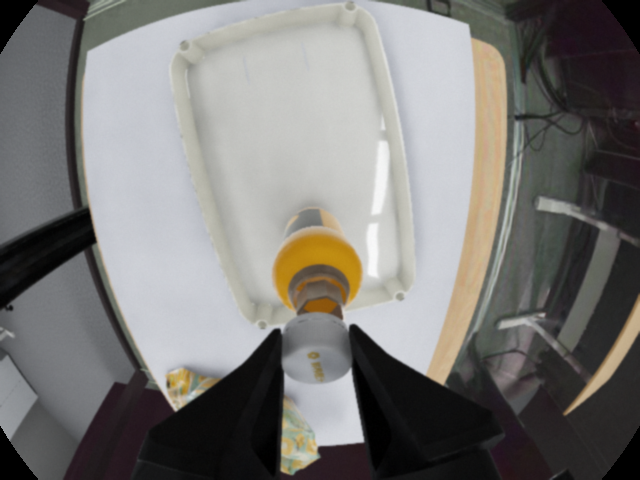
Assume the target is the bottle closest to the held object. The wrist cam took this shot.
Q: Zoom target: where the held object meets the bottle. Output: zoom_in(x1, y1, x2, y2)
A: zoom_in(240, 260, 360, 380)
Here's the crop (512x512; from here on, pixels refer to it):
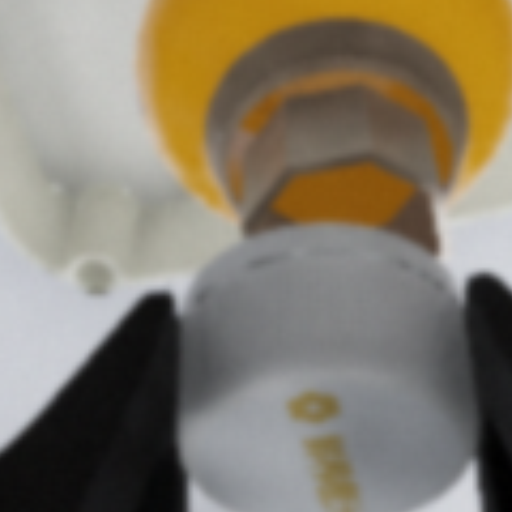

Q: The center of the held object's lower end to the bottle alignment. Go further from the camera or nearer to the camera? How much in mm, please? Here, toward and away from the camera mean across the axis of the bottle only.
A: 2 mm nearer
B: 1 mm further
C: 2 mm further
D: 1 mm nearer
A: A

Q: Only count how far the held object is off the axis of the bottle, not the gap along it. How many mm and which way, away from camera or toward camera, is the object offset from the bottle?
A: 2 mm away from the camera.

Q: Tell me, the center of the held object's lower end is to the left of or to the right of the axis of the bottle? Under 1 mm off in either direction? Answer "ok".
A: Left

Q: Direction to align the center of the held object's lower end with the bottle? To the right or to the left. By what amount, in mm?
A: Right, 4 mm

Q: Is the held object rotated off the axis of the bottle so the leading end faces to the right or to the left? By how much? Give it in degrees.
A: Right, 1°

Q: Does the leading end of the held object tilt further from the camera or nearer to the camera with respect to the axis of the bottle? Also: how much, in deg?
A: Nearer, 7°

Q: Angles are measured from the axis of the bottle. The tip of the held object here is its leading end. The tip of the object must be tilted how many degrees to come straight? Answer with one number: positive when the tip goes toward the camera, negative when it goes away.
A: -7°

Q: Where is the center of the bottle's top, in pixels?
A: (348, 241)

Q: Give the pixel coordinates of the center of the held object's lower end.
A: (322, 320)

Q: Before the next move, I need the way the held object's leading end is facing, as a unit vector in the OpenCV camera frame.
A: [-0.05, -0.46, 0.88]

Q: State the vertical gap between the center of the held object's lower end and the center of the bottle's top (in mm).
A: 12 mm

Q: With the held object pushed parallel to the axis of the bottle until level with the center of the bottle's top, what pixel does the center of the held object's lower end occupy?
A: (317, 254)

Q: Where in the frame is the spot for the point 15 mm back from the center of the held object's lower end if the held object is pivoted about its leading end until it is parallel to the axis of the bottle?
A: (328, 417)
